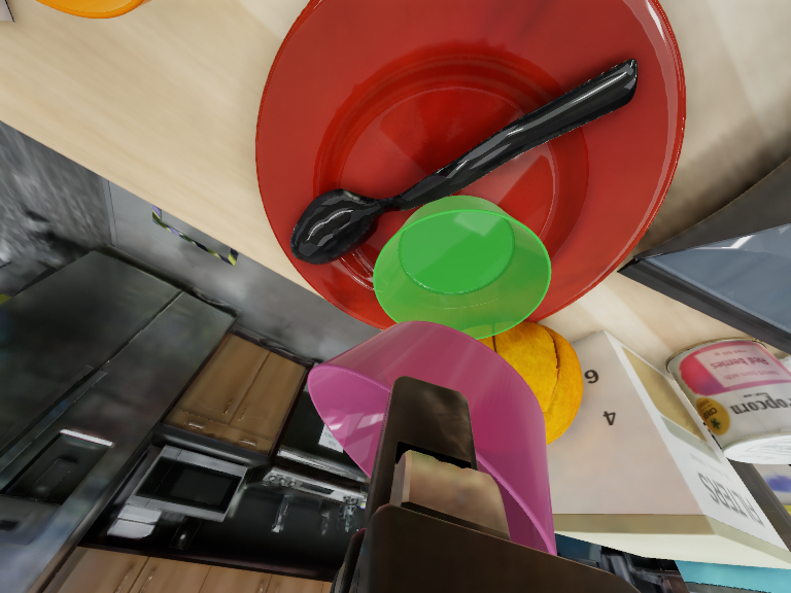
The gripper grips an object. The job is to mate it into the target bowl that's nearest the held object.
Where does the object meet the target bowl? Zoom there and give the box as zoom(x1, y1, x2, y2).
zoom(310, 180, 670, 540)
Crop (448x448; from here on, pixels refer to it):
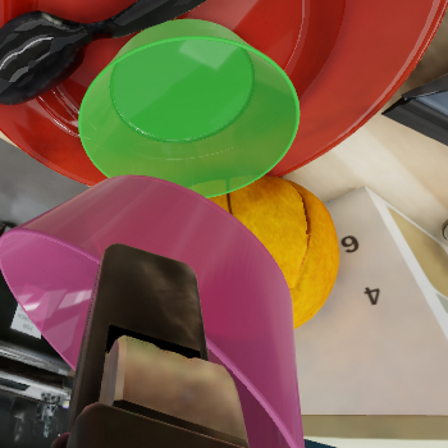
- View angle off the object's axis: 58 degrees
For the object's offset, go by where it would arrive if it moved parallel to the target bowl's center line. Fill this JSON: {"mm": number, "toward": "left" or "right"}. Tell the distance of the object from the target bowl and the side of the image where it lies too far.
{"mm": 6.7, "toward": "left"}
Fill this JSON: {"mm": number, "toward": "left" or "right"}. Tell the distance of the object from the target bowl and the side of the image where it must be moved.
{"mm": 6.7, "toward": "right"}
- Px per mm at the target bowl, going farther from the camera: 1.3
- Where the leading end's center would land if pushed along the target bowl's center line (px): (170, 153)
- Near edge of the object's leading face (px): (177, 181)
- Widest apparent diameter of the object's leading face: 229 px
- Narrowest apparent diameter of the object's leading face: 119 px
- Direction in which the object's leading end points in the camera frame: [0.57, -0.51, 0.64]
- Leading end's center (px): (172, 258)
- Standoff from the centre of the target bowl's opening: 66.8 mm
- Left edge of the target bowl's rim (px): (83, 140)
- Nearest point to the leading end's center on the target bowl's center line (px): (187, 244)
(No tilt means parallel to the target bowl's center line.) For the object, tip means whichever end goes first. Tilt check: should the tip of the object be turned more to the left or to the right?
left
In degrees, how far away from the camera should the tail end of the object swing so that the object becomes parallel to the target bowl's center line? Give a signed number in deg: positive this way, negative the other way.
11
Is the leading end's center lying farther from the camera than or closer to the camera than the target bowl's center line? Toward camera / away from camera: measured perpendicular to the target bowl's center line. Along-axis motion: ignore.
Farther
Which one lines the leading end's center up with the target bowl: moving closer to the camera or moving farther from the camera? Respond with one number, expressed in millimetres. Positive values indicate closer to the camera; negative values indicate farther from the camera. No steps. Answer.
13.7
